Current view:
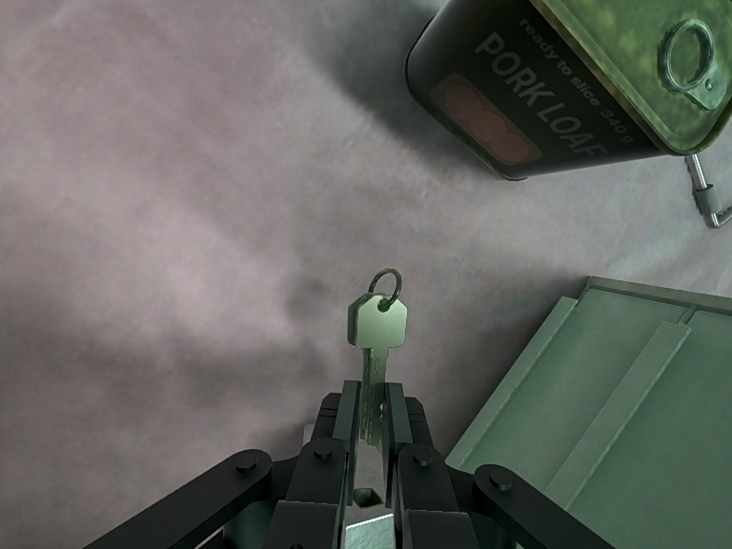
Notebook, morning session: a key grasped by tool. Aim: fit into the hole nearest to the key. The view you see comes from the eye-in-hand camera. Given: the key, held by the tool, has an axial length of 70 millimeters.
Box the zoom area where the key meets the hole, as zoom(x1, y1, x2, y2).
zoom(250, 369, 430, 549)
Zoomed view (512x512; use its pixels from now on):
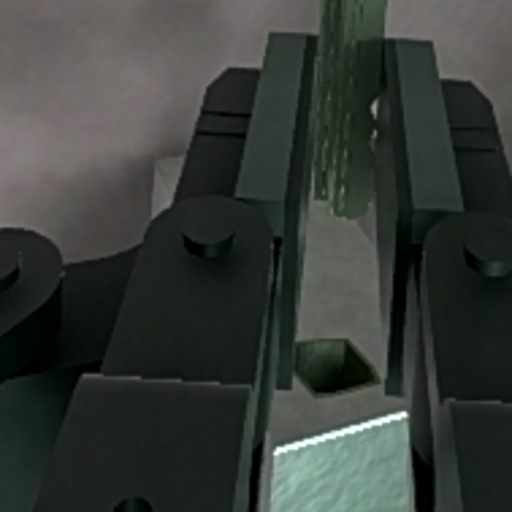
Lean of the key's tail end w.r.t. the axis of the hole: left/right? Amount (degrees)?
Left, 1 degree
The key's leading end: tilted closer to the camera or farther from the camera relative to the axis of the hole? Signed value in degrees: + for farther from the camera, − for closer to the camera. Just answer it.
0
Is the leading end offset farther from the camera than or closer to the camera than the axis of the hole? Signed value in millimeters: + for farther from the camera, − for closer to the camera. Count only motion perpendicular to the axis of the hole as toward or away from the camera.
4.6
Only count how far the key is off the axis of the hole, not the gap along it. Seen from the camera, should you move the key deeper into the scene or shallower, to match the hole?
Shallower
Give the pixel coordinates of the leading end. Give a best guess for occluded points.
(338, 208)
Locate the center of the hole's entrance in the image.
(328, 364)
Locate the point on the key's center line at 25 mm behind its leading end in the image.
(349, 38)
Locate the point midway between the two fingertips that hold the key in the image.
(346, 128)
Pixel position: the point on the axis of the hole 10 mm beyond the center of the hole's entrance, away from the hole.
(334, 297)
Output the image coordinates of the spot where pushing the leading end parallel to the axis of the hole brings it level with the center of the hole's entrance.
(326, 338)
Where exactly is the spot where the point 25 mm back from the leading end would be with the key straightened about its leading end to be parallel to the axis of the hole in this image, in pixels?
(353, 39)
